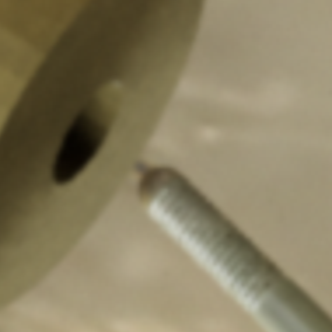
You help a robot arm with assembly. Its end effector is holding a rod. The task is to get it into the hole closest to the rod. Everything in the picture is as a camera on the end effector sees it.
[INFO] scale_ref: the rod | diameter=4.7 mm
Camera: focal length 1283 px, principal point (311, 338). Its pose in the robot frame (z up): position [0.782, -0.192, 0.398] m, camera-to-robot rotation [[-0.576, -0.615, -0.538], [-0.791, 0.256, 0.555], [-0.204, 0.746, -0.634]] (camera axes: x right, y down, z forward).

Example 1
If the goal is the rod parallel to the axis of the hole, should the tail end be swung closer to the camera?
no
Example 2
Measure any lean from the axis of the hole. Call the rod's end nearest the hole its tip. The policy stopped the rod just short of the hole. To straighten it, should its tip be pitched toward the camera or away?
Its tip should be pitched toward the camera.
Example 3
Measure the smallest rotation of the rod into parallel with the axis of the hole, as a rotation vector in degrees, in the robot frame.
[9, -12, 1]
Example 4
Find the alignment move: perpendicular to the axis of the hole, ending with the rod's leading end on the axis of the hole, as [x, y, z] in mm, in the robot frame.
[2.4, -2.2, 2.2]
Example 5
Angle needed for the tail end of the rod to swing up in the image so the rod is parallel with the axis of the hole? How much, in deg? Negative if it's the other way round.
11
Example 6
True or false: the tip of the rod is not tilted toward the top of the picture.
False
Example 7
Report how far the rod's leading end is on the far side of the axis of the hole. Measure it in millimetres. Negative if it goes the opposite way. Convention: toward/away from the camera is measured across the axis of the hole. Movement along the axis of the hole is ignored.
4
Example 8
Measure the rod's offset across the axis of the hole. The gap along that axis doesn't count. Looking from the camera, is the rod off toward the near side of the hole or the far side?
Far side
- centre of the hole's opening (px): (88, 133)
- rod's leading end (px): (148, 177)
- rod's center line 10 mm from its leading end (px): (225, 252)
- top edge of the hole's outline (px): (119, 82)
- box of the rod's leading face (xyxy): [129, 158, 166, 195]
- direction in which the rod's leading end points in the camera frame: [-0.70, -0.68, 0.22]
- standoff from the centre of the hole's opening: 5 mm
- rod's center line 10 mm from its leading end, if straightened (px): (242, 236)
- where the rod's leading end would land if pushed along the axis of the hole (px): (96, 145)
